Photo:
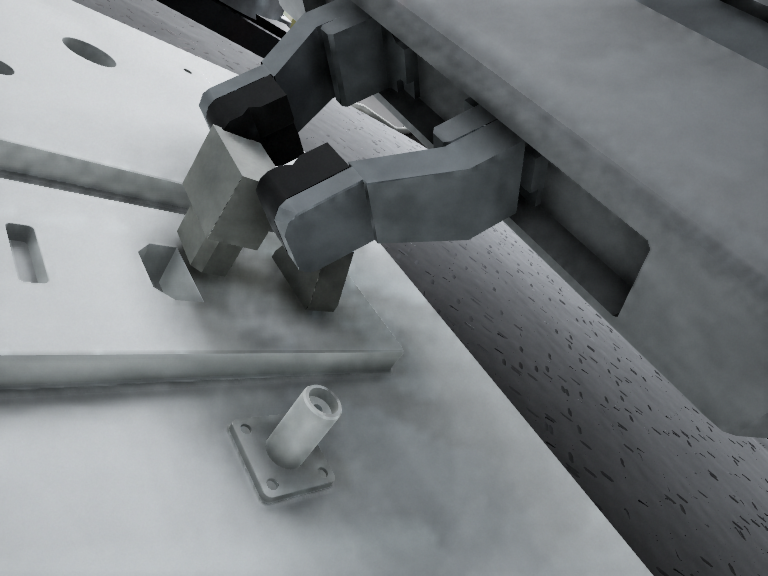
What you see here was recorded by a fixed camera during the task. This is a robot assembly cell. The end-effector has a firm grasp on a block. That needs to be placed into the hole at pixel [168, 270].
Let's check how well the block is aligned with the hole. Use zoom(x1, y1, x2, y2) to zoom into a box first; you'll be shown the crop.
zoom(70, 140, 290, 360)
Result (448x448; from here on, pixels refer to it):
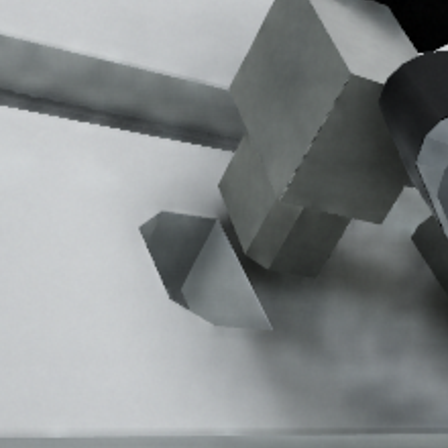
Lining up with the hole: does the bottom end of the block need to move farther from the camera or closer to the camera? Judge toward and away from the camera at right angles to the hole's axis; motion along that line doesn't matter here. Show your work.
Bottom at [264, 225], hole at [200, 266]
Gap along the axis ≈ 2.8 mm
Pushed straight in, it lands at [254, 244]
Its miss has a component of 43.2 px farther from the camera
Scale that way ≈ 4.82 px/mm
Offset = 43.2 / 4.82 = 9.0 mm
=> Closer
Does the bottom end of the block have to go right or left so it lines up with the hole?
Left
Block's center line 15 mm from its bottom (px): [323, 121]
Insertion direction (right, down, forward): [-0.55, 0.74, 0.40]
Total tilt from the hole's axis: 1°
